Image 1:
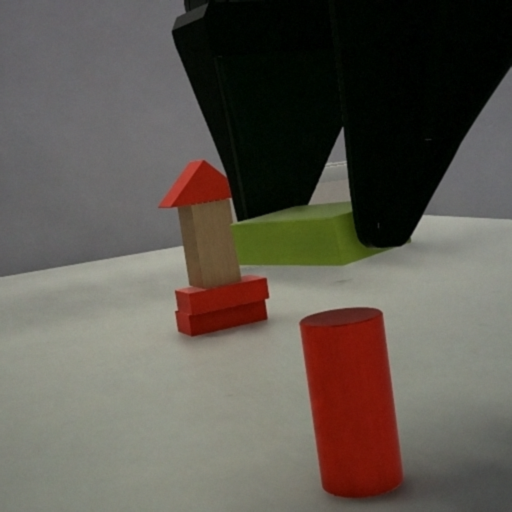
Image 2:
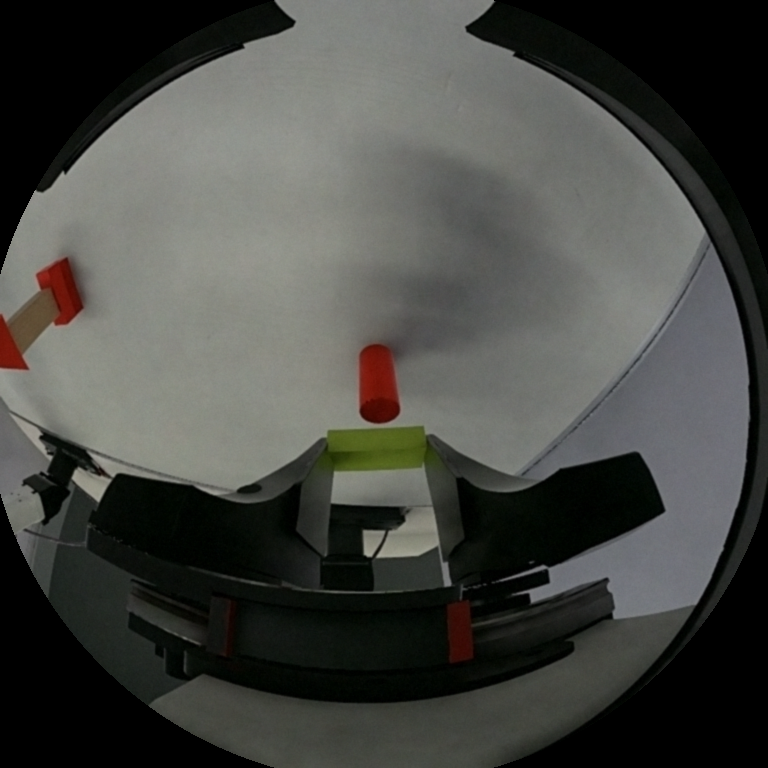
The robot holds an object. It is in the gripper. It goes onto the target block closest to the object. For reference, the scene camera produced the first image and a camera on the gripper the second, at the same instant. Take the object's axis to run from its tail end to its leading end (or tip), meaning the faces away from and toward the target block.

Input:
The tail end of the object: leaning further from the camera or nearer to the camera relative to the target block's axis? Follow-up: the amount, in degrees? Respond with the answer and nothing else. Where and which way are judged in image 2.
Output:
4° further

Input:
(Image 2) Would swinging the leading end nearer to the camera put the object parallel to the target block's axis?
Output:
no

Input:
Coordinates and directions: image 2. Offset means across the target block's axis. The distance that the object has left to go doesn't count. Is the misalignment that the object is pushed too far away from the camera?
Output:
Yes

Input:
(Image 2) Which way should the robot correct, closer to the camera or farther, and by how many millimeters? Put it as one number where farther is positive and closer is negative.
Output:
-1.8 mm

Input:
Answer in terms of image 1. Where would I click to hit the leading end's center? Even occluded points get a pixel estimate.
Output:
[320, 254]

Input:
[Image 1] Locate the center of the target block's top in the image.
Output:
[340, 316]

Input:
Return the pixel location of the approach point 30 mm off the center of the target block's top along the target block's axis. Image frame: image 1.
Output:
[327, 214]

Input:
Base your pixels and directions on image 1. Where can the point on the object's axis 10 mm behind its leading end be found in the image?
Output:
[313, 221]

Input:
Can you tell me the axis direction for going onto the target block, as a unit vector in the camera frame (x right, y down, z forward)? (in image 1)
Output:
[0.14, 0.98, 0.12]

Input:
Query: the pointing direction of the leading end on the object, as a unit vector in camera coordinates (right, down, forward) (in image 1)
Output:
[0.21, 0.97, 0.13]

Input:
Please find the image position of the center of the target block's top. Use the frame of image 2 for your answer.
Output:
[380, 411]

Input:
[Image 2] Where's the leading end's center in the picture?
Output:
[376, 440]

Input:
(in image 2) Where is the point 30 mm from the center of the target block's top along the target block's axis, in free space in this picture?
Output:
[383, 455]

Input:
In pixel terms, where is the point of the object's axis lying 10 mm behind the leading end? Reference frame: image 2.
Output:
[377, 456]

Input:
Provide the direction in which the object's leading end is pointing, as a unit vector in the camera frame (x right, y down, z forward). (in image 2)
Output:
[-0.05, -0.75, 0.66]

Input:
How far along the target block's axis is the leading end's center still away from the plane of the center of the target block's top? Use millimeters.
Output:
18.5 mm

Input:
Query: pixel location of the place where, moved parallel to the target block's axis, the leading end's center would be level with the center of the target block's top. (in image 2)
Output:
[374, 414]

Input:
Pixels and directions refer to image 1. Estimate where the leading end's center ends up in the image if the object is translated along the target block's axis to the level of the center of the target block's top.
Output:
[329, 316]

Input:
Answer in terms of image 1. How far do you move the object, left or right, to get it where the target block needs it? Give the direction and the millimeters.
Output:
3.3 mm right

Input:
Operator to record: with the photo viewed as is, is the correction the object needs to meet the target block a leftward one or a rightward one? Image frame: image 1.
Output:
Rightward
